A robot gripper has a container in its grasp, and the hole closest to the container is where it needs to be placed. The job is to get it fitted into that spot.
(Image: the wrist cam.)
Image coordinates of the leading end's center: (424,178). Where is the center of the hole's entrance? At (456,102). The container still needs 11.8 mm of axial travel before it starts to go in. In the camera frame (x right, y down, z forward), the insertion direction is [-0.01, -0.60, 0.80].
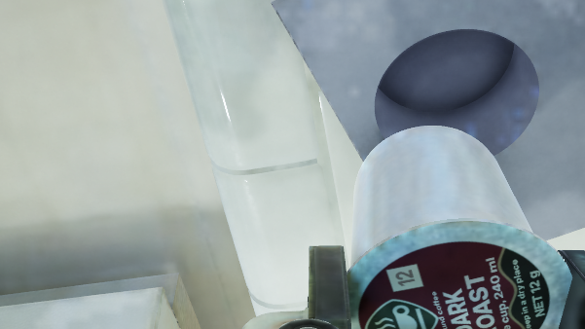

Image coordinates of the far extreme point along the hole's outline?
(470,164)

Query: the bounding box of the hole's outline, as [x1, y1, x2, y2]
[374, 29, 539, 167]

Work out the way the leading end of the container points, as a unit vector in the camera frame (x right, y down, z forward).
[0.00, -0.59, 0.81]

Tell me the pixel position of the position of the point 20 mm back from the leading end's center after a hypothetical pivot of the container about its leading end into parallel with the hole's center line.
(435,230)

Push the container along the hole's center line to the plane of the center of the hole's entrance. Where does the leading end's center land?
(419,151)

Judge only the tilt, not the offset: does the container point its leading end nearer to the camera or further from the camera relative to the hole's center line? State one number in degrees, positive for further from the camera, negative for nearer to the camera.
1

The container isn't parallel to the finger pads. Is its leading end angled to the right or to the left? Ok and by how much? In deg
0°

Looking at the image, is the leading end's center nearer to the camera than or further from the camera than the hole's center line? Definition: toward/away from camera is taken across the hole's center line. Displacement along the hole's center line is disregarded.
further

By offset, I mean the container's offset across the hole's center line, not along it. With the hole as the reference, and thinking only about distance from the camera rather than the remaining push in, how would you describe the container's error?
Further from the camera than the target

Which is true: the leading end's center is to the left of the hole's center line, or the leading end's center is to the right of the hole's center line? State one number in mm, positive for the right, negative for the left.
-12.7

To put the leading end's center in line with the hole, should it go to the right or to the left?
right
